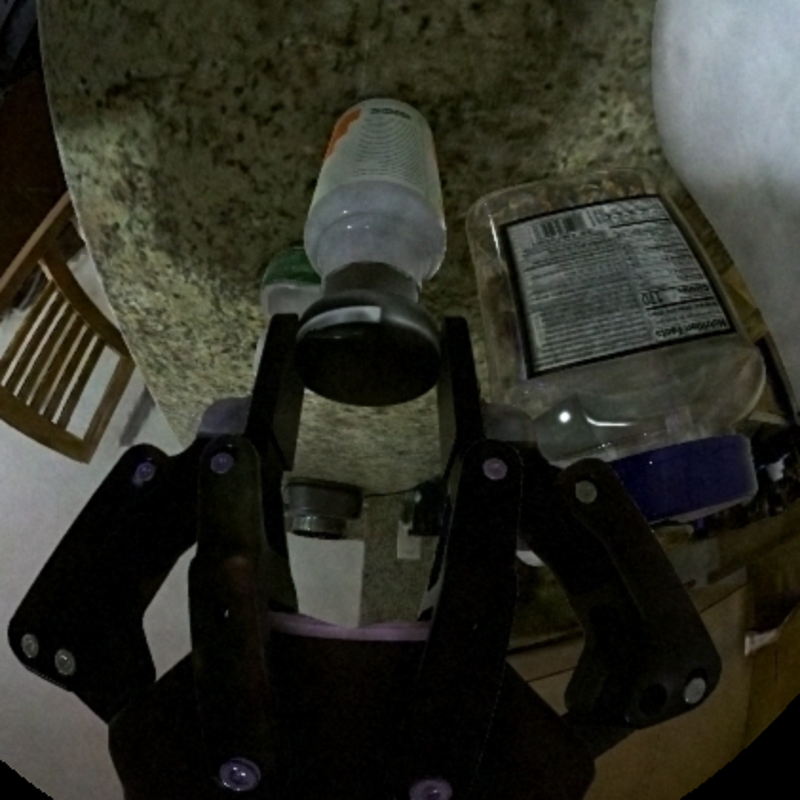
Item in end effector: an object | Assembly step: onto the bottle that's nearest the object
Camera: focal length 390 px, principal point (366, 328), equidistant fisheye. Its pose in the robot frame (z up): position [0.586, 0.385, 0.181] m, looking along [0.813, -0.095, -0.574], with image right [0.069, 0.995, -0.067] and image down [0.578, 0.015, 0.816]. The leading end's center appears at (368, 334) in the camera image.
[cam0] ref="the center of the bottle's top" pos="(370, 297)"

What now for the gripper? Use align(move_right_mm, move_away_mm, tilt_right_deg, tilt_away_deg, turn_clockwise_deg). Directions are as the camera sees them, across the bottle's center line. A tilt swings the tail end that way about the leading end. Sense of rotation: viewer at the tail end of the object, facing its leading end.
align(-0.3, 0.4, -1, 0, 0)
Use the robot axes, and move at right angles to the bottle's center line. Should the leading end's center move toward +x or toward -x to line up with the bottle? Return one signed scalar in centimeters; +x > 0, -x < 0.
0.04
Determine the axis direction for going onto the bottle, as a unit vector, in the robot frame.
[0.00, 0.00, -1.00]
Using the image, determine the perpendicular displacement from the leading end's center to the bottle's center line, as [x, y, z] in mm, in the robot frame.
[0.4, -0.4, 0.0]
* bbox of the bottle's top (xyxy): [319, 261, 421, 327]
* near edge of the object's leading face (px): (372, 287)
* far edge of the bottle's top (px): (368, 327)
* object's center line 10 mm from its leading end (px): (366, 364)
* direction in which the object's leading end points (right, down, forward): [0.05, -0.81, 0.58]
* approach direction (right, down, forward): [0.07, -0.82, 0.57]
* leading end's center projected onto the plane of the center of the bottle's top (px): (371, 296)
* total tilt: 1°
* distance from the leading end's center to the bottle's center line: 0.05 cm
